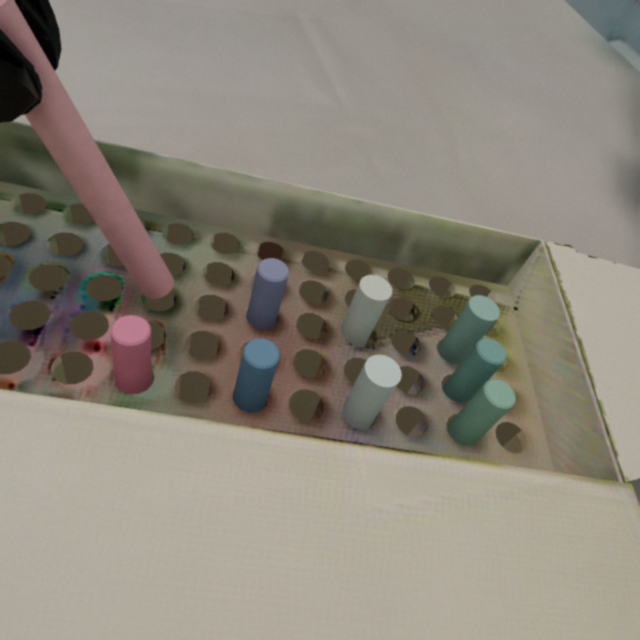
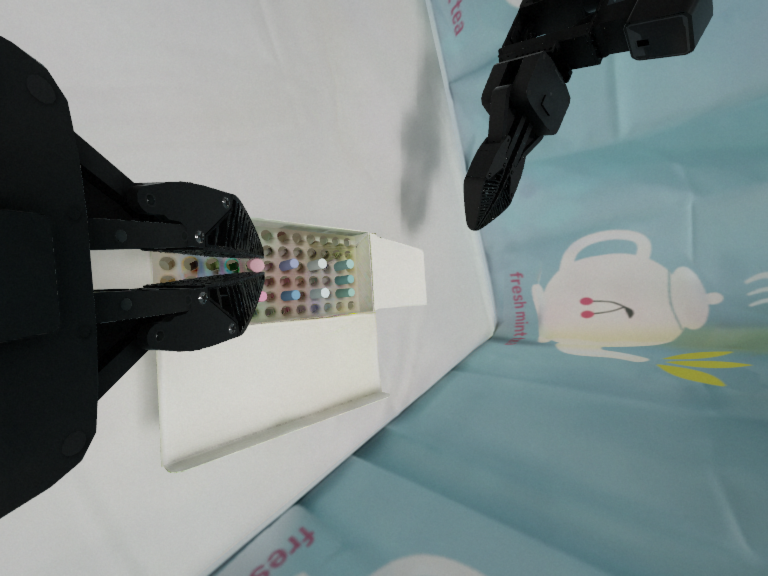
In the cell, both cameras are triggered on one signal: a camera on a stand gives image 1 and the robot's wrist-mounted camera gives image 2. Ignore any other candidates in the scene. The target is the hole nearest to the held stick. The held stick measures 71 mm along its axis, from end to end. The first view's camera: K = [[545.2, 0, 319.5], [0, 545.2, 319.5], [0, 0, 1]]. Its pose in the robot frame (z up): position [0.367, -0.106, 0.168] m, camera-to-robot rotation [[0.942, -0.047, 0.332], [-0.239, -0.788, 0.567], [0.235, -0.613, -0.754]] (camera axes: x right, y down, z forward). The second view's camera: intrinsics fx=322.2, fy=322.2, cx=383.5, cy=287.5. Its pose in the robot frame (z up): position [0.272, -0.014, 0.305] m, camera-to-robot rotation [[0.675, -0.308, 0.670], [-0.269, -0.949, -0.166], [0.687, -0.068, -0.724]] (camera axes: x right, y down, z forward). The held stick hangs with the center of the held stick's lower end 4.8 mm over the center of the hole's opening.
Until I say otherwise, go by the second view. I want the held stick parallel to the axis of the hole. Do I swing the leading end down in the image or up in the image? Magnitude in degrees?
Down, 1°

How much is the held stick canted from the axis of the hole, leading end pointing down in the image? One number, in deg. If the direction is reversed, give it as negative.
-1

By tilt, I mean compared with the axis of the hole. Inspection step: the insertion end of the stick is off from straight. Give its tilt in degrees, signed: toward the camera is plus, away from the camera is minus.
-21°

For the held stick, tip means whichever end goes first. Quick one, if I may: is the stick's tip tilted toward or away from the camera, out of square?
Away

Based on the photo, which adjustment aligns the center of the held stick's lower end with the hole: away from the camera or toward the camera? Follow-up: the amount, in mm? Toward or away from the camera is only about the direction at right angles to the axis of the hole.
Away, 0.3 mm

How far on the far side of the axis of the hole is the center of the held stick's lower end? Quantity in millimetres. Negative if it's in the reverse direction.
-0.3
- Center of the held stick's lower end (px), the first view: (157, 285)
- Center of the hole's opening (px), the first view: (158, 297)
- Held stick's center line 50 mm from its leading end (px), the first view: (54, 118)
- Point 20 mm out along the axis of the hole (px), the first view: (159, 242)
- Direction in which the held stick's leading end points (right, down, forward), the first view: [0.11, 0.54, 0.84]
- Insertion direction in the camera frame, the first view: [-0.24, 0.61, 0.75]
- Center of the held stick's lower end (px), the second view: (252, 264)
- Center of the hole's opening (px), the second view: (251, 265)
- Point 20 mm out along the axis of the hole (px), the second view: (261, 262)
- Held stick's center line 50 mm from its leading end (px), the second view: (255, 265)
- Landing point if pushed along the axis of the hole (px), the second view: (250, 265)
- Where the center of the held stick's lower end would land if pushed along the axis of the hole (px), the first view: (157, 297)
